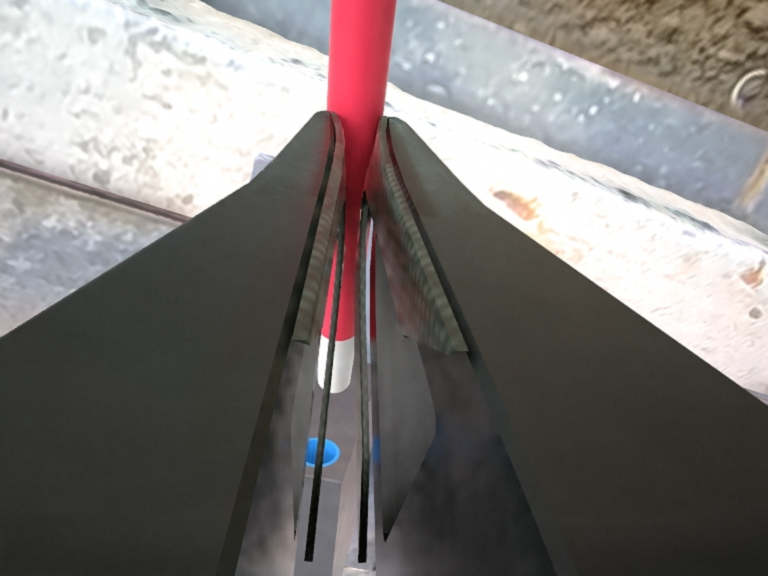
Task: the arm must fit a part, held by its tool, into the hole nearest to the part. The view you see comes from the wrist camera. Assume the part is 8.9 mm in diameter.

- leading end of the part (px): (333, 381)
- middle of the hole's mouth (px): (317, 451)
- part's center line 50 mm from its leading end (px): (347, 214)
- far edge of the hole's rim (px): (318, 439)
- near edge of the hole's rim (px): (316, 464)
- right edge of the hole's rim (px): (336, 452)
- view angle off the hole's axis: 51°
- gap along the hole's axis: 2.34 cm
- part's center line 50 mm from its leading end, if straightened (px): (352, 177)
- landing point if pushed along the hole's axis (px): (326, 459)
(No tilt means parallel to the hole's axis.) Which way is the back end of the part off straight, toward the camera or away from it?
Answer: Toward the camera, by 21°.
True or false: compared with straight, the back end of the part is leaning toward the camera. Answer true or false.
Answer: true
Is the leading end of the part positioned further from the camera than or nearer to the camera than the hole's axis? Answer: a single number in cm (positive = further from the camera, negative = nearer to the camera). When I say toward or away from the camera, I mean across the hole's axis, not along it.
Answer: -0.26
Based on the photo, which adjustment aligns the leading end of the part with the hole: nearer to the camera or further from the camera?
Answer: further
